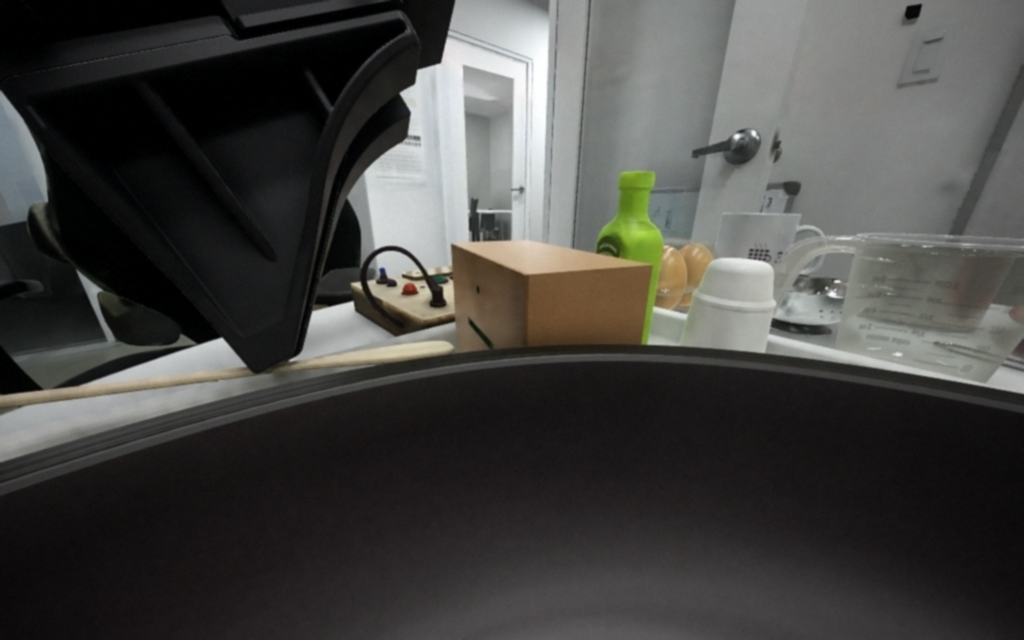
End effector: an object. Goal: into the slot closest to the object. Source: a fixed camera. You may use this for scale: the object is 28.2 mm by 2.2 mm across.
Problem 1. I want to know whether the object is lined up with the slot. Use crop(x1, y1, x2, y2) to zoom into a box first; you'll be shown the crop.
crop(110, 150, 500, 540)
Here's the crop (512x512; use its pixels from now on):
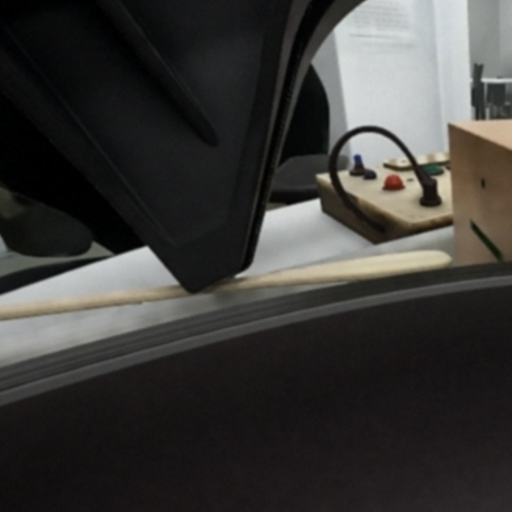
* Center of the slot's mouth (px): (484, 239)
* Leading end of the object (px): (448, 257)
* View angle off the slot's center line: 75°
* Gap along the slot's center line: 0.0121 m
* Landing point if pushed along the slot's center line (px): (485, 251)
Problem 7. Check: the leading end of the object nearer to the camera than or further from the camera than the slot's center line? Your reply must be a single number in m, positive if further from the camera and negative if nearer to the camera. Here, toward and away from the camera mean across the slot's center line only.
0.0014
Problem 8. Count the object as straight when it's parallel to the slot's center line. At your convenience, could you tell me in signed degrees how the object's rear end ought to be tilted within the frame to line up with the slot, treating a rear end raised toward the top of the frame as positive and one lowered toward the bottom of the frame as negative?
-2°
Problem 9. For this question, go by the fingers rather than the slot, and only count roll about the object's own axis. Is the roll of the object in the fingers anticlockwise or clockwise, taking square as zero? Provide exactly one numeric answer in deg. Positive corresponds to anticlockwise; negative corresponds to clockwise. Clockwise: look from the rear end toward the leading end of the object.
-7
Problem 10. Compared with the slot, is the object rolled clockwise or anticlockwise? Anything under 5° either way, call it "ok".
Anticlockwise
